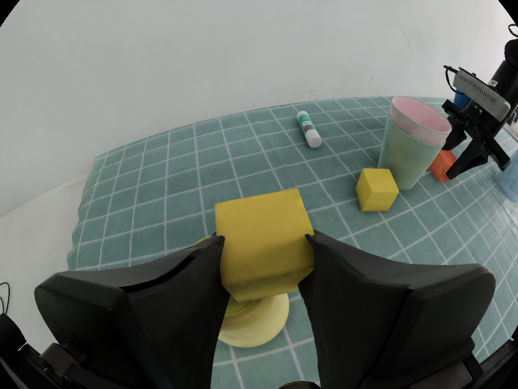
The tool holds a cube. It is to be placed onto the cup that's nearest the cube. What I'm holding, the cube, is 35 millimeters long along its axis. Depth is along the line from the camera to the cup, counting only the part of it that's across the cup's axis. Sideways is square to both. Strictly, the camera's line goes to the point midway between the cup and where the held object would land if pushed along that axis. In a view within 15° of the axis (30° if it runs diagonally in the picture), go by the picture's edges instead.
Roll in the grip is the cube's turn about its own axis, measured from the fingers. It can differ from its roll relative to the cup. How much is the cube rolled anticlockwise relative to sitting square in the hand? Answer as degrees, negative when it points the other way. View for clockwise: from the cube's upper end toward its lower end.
11

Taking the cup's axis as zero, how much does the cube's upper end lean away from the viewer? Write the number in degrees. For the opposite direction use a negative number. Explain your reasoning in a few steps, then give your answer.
If it were straight, the cube would be seen about 22° from end-on
It's seen about 19° from end-on
Its upper end leans 22 - 19 = 3° toward the viewer, so its lower end points away from the viewer
So: -3

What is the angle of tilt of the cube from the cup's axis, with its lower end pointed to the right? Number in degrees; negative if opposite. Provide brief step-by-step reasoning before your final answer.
Lower end at [266, 263]
30 mm back along its center line: [264, 237]
If it were straight, that would be at [263, 234]
The difference has a component of 0.0 px to the right
At about 2.62 px/mm, that's 0.0 / 2.62 = 0.0 mm
Its upper end leans asin(0.0 / 30) = 0° that way
So: 0

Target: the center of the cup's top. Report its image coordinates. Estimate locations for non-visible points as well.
[222, 275]

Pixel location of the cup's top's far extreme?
[209, 234]

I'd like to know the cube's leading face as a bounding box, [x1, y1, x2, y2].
[228, 228, 309, 302]

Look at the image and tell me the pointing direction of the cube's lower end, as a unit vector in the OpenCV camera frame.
[0.06, 0.61, 0.79]

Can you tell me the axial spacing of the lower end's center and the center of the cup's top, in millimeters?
3.7

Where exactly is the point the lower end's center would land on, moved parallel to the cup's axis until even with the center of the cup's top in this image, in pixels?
[267, 266]
